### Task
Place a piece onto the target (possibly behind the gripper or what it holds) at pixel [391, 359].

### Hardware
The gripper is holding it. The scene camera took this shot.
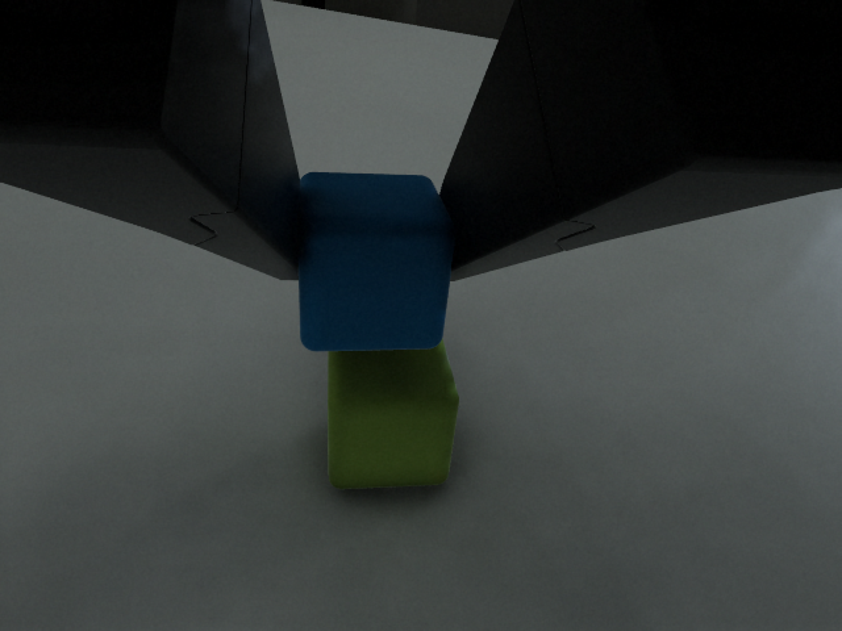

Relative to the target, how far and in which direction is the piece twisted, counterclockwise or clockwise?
It's twisted 2° counterclockwise.
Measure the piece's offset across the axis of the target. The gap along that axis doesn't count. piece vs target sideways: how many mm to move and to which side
5.3 mm, right
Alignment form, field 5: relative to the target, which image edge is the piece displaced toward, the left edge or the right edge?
Left edge
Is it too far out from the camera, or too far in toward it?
Too far in toward the camera, 1.6 mm.
